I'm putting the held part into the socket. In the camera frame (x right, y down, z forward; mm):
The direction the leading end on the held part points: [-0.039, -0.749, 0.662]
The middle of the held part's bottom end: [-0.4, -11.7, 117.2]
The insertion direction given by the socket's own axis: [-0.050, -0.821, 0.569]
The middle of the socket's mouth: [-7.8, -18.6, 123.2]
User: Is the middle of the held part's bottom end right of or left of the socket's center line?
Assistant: right
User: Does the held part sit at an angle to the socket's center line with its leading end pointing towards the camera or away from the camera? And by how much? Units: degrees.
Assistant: away, 7°
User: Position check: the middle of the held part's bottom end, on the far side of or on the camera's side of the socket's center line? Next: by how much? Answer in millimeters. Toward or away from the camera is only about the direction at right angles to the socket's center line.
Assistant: camera's side, 1 mm
